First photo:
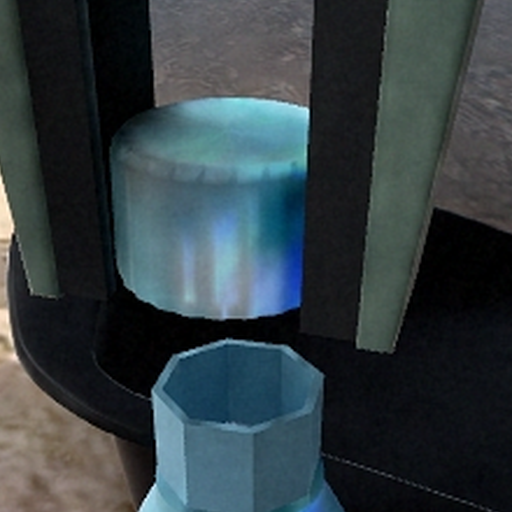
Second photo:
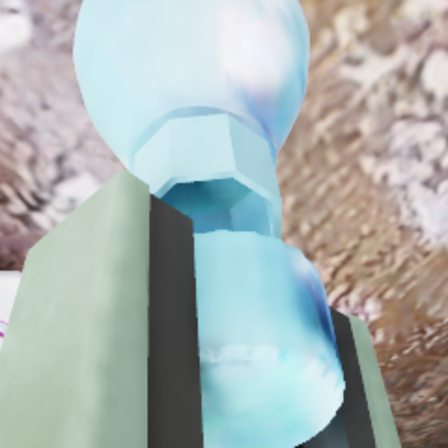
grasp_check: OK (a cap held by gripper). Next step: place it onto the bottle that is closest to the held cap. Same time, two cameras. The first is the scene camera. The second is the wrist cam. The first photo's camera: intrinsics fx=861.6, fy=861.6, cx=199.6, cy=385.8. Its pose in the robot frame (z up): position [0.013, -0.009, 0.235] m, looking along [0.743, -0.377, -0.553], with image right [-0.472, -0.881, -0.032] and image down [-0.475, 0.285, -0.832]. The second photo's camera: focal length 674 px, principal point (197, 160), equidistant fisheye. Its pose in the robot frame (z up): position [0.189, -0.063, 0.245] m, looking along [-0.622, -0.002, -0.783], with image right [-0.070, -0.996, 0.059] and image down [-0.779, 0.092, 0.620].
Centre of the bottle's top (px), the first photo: (238, 382)
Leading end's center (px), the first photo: (227, 265)
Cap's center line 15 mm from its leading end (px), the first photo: (227, 164)
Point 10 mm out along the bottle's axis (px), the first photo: (238, 325)
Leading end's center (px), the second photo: (217, 303)
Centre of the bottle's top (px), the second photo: (209, 229)
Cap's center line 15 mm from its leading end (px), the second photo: (226, 389)
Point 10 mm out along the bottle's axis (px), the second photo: (213, 272)
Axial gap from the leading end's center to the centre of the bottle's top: 18.7 mm
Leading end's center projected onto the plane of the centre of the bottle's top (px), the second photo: (208, 217)
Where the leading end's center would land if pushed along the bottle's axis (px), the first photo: (229, 373)
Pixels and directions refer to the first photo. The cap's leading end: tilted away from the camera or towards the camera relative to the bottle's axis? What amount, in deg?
Away, 1°
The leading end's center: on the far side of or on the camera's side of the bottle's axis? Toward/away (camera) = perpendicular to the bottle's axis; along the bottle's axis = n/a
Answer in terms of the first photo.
Far side
